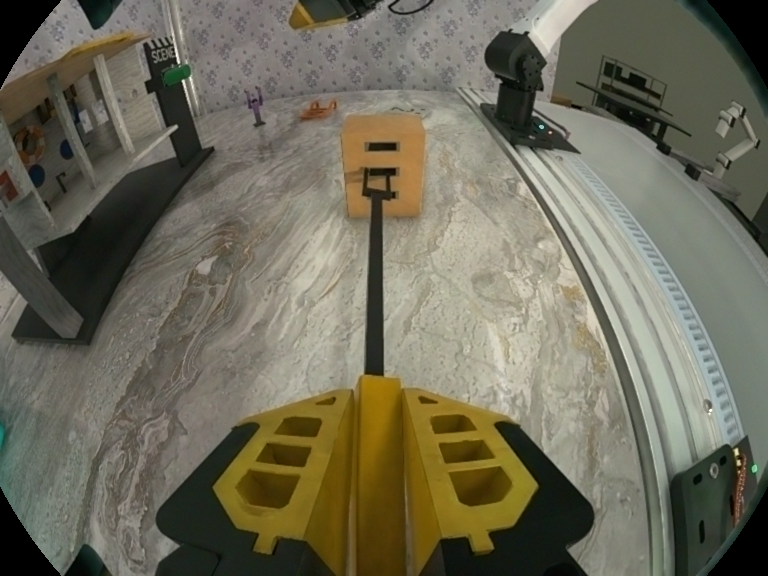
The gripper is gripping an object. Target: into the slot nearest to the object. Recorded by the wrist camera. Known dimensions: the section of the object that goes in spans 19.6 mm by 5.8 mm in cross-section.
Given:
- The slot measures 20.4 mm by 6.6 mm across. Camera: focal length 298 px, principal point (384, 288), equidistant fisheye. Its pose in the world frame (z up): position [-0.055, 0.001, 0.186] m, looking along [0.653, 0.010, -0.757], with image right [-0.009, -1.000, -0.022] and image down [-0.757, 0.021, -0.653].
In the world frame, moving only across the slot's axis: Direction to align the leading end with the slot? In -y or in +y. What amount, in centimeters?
-y, 0.40 cm
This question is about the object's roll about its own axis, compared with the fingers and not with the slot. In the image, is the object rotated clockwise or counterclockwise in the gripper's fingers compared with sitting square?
clockwise
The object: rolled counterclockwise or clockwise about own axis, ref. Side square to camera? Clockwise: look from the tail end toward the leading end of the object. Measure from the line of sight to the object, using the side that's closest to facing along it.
Clockwise
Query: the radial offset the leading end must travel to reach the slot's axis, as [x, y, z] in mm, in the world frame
[0.0, -4.0, 0.0]
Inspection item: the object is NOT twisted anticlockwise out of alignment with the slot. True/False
True
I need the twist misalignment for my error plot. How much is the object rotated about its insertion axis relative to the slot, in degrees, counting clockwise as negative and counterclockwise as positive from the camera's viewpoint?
-13.4°
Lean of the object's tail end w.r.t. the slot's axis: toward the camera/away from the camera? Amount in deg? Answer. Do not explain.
Toward, 0.7°
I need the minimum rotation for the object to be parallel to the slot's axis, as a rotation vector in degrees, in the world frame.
[0, -1, 0]
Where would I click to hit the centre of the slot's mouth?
(382, 171)
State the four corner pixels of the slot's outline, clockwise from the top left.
(368, 168), (396, 168), (396, 175), (369, 176)
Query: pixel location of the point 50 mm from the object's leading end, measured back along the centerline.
(376, 208)
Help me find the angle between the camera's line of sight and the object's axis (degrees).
26.3°
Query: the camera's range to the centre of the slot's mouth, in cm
22.8 cm
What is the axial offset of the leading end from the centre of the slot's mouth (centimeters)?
0.05 cm
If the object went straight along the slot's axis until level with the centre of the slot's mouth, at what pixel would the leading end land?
(377, 172)
